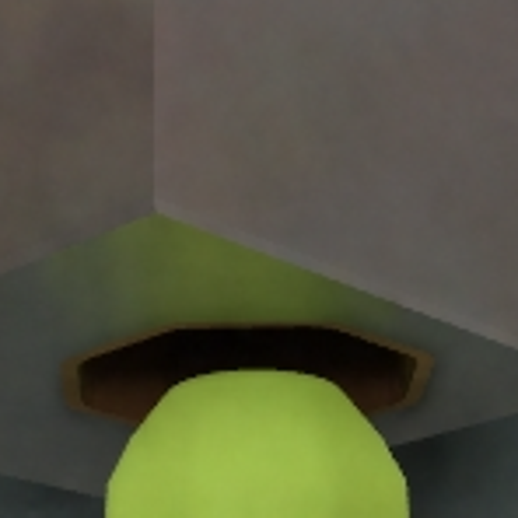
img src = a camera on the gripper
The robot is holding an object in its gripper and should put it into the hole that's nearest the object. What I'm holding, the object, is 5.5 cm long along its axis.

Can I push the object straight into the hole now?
No. Shift the object 2 mm away from the camera. Then guide it straight in.
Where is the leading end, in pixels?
[254, 394]
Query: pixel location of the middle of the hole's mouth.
[245, 383]
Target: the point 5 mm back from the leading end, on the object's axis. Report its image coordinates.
[255, 475]
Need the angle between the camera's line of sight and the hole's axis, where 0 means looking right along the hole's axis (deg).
73
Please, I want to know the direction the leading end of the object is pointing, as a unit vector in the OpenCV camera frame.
[-0.01, -0.86, 0.51]
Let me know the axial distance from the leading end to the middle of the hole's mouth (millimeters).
1
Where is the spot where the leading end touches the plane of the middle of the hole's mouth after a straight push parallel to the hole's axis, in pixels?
[253, 373]
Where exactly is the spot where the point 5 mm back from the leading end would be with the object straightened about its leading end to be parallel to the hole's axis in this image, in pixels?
[256, 475]
